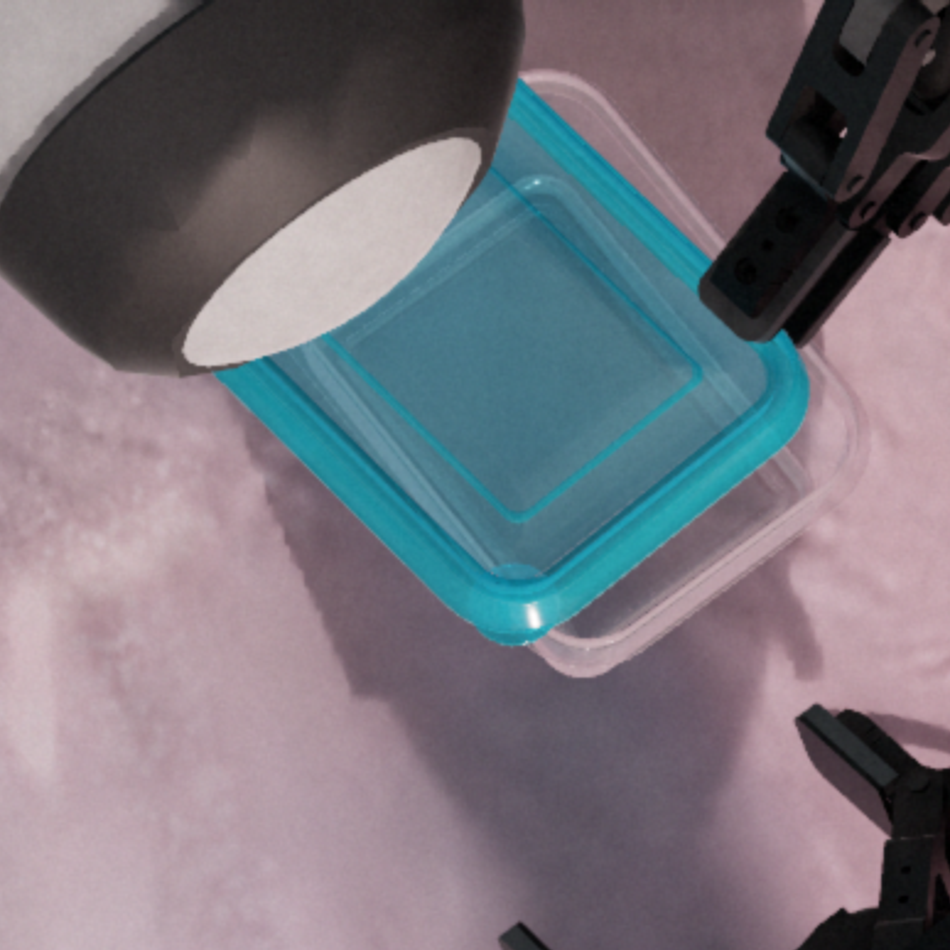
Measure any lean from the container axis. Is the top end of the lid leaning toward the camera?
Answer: No

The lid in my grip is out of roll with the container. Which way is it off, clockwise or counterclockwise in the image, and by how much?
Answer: Counterclockwise, by 4°.

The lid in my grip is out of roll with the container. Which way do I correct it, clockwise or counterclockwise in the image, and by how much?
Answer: Clockwise, by 4°.

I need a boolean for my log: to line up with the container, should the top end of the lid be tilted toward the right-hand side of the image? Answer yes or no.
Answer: yes

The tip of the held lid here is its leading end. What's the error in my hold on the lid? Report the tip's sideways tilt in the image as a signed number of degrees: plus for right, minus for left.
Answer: 2°

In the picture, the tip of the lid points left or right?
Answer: right

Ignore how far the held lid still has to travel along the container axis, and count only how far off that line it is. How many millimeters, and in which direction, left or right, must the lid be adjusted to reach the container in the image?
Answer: 22.1 mm, right

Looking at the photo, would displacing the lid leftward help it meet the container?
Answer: No

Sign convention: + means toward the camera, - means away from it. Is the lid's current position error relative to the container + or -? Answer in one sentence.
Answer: The error is +.
